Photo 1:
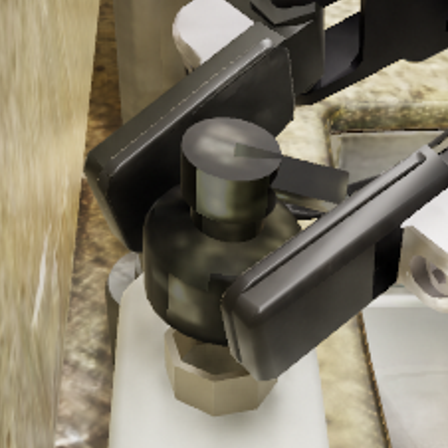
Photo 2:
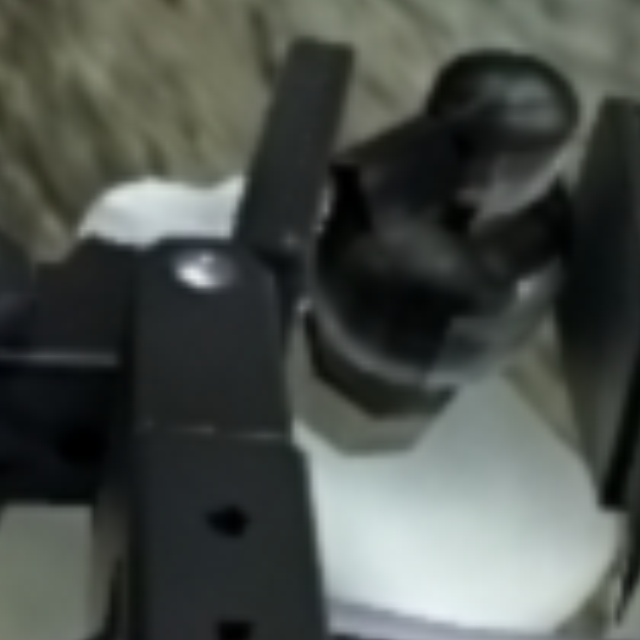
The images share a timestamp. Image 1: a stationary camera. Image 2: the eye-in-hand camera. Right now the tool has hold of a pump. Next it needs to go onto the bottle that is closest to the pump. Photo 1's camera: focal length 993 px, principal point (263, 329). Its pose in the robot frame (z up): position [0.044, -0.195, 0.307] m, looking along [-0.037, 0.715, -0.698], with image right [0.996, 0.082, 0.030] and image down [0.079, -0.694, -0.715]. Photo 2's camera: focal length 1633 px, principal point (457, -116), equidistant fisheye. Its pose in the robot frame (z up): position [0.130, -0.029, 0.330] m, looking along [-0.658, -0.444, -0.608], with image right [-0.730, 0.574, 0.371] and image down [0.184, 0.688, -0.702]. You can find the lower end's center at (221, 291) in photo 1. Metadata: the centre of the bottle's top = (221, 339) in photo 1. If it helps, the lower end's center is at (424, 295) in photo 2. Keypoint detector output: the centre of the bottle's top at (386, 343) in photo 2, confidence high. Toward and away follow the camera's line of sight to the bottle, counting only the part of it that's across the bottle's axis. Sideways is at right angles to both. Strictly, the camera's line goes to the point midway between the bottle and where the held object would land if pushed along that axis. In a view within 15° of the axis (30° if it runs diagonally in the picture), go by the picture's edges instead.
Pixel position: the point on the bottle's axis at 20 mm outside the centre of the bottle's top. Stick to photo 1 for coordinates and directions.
(221, 248)
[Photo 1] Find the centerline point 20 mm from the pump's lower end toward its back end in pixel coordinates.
(227, 202)
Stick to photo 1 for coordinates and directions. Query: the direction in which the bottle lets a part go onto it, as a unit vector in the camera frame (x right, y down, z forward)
[-0.03, 0.72, 0.70]
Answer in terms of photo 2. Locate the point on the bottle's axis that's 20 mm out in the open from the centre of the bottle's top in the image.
(454, 242)
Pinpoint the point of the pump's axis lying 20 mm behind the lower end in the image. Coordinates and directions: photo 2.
(476, 172)
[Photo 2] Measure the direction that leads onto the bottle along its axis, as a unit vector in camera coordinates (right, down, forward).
[-0.37, 0.70, 0.61]
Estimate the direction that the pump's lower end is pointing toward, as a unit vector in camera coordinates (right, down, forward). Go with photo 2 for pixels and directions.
[-0.26, 0.76, 0.59]
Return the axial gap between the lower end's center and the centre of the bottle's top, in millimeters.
10.6 mm
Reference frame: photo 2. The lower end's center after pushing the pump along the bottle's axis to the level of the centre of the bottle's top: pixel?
(390, 346)
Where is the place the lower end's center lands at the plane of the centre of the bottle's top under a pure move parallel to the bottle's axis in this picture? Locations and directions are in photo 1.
(221, 337)
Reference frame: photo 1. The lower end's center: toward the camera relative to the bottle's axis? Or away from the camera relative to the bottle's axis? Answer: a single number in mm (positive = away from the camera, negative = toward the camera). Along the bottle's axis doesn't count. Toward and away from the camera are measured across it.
0.5
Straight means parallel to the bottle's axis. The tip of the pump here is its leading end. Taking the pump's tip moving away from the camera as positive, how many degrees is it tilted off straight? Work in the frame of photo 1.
7°
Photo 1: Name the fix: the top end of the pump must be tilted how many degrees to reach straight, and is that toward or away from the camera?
7 degrees away from the camera
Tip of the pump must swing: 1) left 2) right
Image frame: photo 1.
2
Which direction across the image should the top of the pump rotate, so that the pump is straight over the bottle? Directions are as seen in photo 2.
Right
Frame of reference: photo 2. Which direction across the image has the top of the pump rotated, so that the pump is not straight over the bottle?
Left
